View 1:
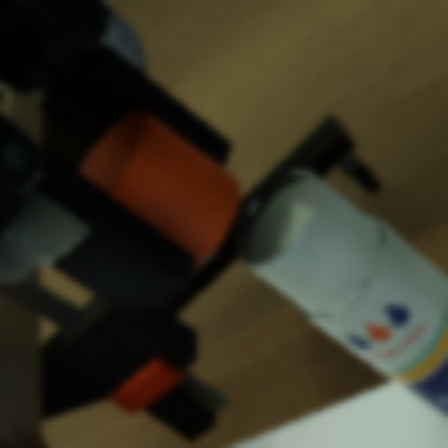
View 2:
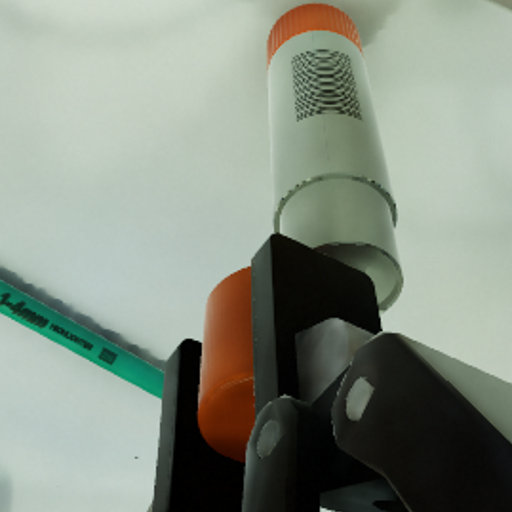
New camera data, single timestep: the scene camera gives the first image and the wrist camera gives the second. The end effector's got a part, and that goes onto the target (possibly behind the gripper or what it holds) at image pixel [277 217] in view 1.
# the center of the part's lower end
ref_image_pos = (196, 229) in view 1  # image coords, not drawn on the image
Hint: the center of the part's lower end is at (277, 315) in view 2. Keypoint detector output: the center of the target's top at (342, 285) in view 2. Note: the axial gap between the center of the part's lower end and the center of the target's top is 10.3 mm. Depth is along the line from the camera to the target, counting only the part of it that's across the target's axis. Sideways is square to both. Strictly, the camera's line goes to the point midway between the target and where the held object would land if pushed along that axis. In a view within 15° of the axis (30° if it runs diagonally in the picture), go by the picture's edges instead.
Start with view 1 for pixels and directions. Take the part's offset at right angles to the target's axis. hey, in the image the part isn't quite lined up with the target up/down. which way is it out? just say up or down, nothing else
down
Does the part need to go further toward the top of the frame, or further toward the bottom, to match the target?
Further toward the top
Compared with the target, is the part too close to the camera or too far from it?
Too far
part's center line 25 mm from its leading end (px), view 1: (103, 164)
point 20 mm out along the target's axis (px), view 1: (207, 164)
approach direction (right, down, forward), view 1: [0.71, 0.46, 0.53]
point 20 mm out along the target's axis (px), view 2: (352, 364)
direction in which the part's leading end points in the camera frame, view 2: [0.03, -0.61, 0.79]
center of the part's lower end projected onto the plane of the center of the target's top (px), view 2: (275, 276)
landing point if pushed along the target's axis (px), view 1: (232, 254)
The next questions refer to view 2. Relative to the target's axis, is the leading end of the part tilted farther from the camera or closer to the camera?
farther
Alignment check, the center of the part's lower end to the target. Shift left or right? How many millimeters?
right, 13 mm
